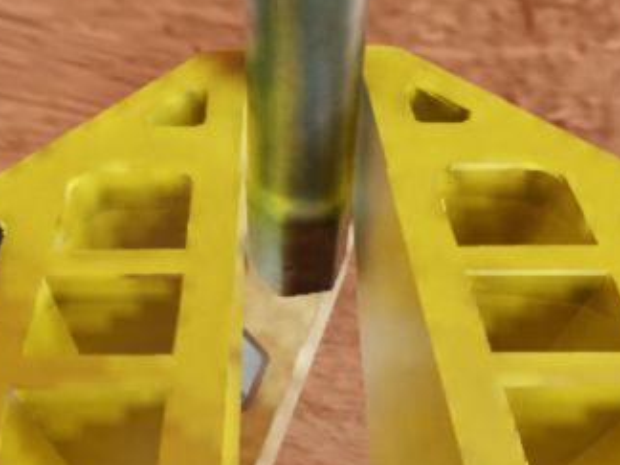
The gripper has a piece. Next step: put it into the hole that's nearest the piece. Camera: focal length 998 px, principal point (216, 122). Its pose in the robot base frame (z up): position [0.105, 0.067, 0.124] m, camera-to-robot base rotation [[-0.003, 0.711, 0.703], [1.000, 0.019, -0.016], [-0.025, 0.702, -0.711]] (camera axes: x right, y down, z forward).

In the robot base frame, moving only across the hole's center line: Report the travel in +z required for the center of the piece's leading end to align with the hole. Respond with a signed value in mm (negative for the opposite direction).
-1.0
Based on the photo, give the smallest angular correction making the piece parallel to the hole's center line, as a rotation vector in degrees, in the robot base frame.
[0, -1, -5]
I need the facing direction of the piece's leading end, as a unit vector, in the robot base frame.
[1.00, 0.04, -0.03]
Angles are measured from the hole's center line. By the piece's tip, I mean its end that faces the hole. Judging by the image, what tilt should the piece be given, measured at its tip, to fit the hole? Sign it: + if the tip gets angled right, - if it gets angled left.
-4.5°
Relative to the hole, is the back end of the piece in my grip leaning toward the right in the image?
No
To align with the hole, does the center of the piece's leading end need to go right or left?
left
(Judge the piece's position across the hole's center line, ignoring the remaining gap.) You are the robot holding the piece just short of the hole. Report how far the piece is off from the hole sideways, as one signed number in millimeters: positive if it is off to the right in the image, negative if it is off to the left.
+10.6 mm
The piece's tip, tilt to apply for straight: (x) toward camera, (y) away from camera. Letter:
x
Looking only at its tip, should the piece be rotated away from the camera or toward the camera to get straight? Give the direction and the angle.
Toward the camera, 1.9°
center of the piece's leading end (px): (297, 259)
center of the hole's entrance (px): (204, 362)
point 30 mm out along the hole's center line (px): (213, 228)
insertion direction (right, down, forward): [-0.04, 0.71, 0.70]
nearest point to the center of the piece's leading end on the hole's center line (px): (211, 248)
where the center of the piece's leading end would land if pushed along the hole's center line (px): (278, 372)
